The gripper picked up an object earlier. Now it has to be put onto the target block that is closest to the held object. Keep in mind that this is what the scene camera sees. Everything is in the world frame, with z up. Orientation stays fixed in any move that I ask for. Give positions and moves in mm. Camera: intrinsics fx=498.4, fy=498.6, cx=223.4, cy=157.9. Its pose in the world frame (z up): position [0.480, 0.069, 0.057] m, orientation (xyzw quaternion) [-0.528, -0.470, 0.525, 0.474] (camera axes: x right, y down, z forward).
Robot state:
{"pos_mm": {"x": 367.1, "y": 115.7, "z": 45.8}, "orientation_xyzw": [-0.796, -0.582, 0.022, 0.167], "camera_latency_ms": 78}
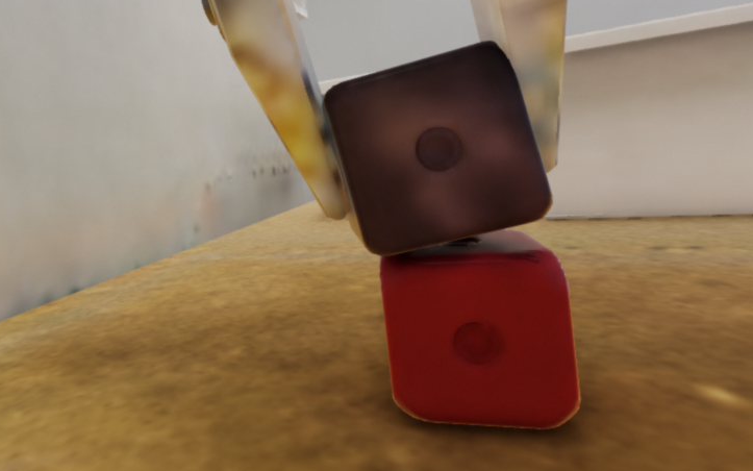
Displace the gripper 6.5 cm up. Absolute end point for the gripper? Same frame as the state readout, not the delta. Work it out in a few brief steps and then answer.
Now at {"x": 367.1, "y": 115.7, "z": 45.8}
Move by {"x": 0.0, "y": 0.0, "z": 65.0}
x: 367.1 + 0.0 = 367.1
y: 115.7 + 0.0 = 115.7
z: 45.8 + 65.0 = 110.8
So: {"x": 367.1, "y": 115.7, "z": 110.8}
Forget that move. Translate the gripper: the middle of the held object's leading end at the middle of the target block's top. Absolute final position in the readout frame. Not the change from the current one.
{"x": 367.8, "y": 118.8, "z": 42.8}
